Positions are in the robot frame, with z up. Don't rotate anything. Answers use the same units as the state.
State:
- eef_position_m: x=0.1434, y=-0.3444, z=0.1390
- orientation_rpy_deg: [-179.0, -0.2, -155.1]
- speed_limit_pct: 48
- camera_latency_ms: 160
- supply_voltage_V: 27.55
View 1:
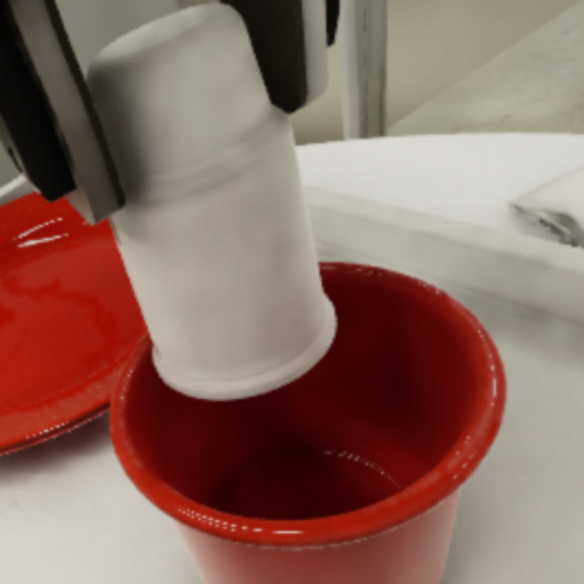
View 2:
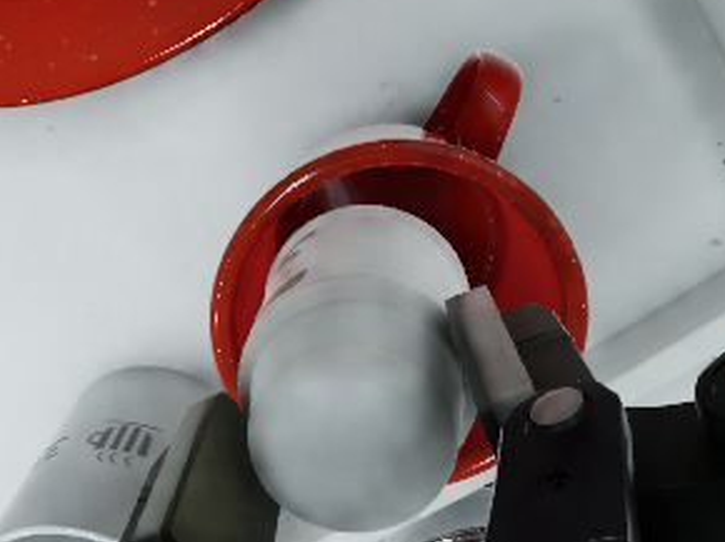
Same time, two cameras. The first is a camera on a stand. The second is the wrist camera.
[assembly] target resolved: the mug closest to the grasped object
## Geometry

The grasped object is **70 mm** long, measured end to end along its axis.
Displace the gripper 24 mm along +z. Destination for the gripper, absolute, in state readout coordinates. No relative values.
x=0.1434, y=-0.3444, z=0.1630
